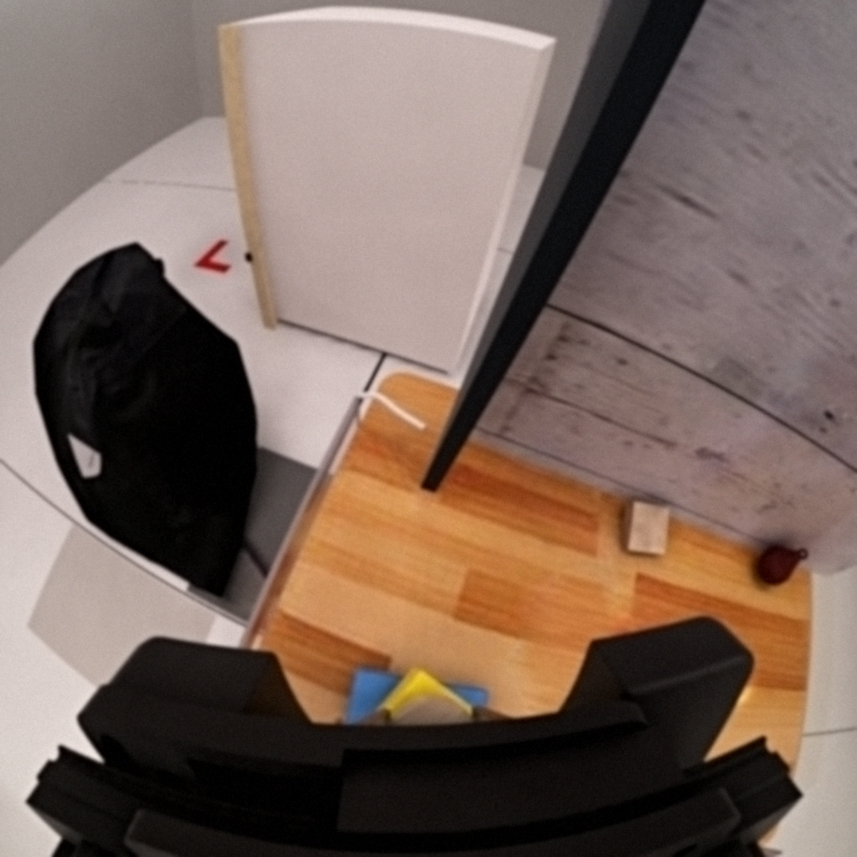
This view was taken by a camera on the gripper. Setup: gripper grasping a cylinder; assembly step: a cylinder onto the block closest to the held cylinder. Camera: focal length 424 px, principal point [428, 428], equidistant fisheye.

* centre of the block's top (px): [428, 721]
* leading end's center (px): [431, 730]
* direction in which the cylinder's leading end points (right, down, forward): [0.00, 0.53, 0.85]
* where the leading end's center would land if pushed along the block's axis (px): [429, 727]
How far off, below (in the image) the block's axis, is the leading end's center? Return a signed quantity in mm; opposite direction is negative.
2.8
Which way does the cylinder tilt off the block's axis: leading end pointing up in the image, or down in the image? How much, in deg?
down, 1 degree
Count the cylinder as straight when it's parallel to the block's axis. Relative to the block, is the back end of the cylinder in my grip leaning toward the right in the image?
No
